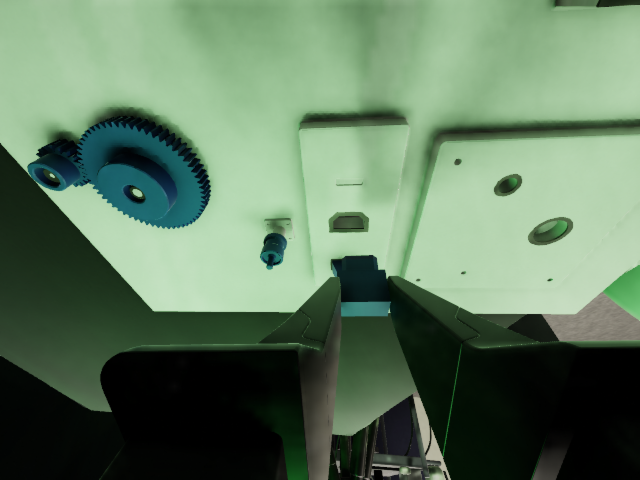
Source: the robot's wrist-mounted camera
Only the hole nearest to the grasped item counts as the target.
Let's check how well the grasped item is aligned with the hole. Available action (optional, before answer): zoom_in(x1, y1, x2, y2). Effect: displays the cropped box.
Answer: zoom_in(280, 160, 440, 320)
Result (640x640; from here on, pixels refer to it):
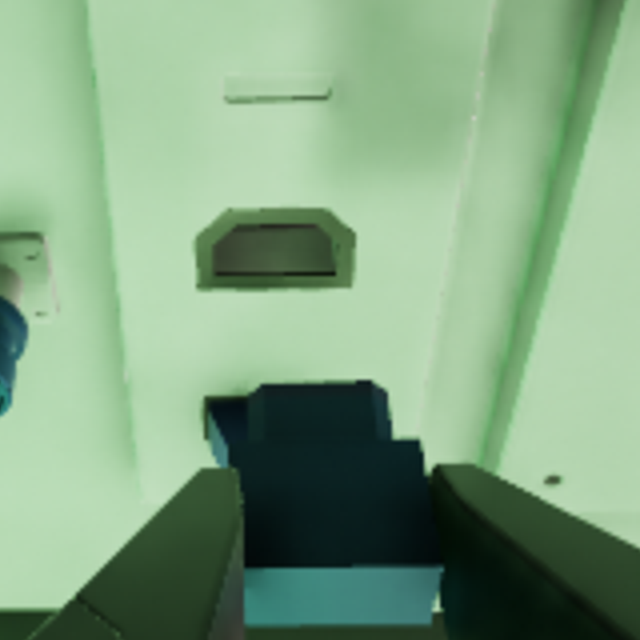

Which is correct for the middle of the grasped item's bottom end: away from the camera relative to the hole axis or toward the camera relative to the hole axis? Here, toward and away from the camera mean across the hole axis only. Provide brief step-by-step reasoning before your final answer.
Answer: Leading end at (316, 402), hole at (275, 250)
Gap along the axis ≈ 33.2 mm
Pushed straight in, it lands at (299, 234)
Its miss has a component of 14.1 px toward the camera
Scale that way ≈ 5.34 px/mm
Offset = 14.1 / 5.34 = 2.6 mm
=> Toward

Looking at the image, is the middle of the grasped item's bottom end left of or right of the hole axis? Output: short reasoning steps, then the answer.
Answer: Leading end at (316, 402), hole at (275, 250)
Gap along the axis ≈ 33.2 mm
Pushed straight in, it lands at (299, 234)
Its miss has a component of 25.9 px right
Scale that way ≈ 6.87 px/mm
Offset = 25.9 / 6.87 = 3.8 mm
=> Right

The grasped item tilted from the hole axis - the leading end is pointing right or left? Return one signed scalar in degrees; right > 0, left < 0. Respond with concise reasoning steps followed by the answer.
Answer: Leading end at (316, 402)
20 mm back along its center line: (329, 545)
If it were straight, that would be at (330, 540)
The difference has a component of 1.1 px left
At about 9.42 px/mm, that's 1.1 / 9.42 = 0.1 mm
Its rear end leans asin(0.1 / 20) = 0° that way
=> 0

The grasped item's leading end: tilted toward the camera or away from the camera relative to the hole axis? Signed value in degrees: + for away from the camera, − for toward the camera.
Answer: -3
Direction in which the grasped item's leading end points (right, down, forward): [0.04, -0.72, 0.70]
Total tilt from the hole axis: 3°
